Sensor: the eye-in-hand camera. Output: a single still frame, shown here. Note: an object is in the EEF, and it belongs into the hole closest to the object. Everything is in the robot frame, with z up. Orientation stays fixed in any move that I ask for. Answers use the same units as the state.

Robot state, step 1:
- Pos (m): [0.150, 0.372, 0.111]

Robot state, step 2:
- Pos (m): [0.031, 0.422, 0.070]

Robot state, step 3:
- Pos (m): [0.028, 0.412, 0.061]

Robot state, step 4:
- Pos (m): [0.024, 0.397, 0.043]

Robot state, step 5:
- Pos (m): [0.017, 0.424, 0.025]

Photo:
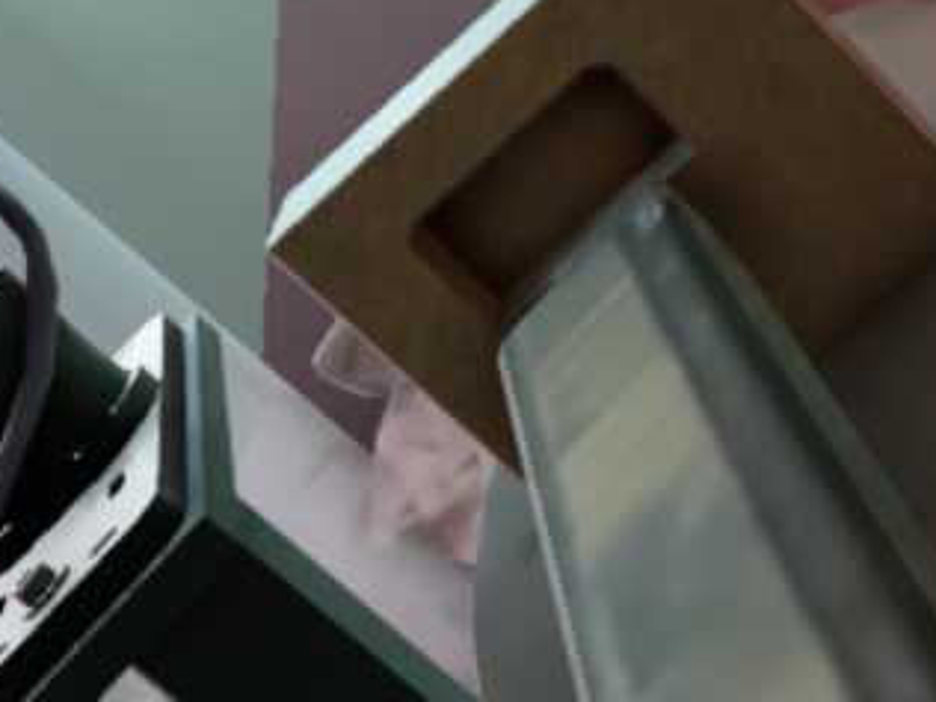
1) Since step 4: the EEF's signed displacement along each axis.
[-0.007, 0.027, -0.018]
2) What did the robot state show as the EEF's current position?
[0.017, 0.424, 0.025]
